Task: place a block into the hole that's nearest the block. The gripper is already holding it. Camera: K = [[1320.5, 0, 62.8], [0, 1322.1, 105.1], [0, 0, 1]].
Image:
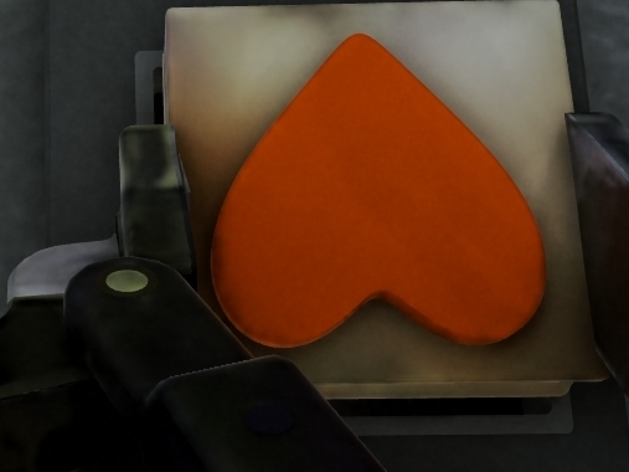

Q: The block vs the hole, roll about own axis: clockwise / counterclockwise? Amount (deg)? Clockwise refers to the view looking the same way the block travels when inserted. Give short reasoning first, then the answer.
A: Across its lower end, its midline runs from (167, 222) to (540, 215)
Matched to the hole, that would run from (167, 221) to (540, 215)
So it's rolled about 0°
Answer: 0°

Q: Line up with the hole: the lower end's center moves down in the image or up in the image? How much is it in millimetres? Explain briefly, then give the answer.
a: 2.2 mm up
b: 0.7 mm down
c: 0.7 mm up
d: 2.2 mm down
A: Lower end at (352, 218), hole at (344, 233)
Gap along the axis ≈ 6.9 mm
Pushed straight in, it lands at (344, 228)
Its miss has a component of 4.9 px up in the image
Scale that way ≈ 7.07 px/mm
Offset = 4.9 / 7.07 = 0.7 mm
Answer: b

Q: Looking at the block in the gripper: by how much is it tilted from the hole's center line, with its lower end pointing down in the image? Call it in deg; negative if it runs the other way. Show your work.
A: Lower end at (352, 218)
20 mm back along its center line: (379, 178)
If it were straight, that would be at (379, 187)
The difference has a component of 8.9 px up in the image
At about 8.12 px/mm, that's 8.9 / 8.12 = 1.1 mm
Its top leans asin(1.1 / 20) = 3° that way, so its lower end points down in the image
Answer: 3

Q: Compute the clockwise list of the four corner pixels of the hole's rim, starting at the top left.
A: (152, 66), (514, 58), (552, 414), (162, 418)

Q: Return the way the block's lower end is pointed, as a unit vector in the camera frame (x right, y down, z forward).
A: [0.04, 0.32, 0.94]

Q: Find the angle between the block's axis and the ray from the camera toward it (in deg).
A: 17
